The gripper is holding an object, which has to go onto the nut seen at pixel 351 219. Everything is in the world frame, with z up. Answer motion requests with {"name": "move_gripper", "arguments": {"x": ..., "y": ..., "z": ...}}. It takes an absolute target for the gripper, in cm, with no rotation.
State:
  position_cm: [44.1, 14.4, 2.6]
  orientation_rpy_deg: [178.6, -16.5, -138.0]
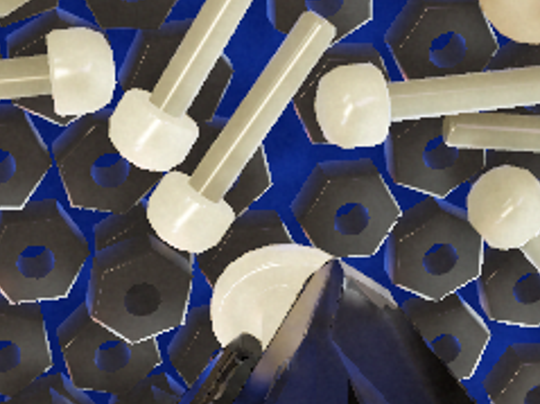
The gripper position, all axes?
[44.1, 14.4, 2.6]
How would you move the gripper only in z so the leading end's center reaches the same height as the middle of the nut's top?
{"name": "move_gripper", "arguments": {"x": 44.1, "y": 14.4, "z": 1.9}}
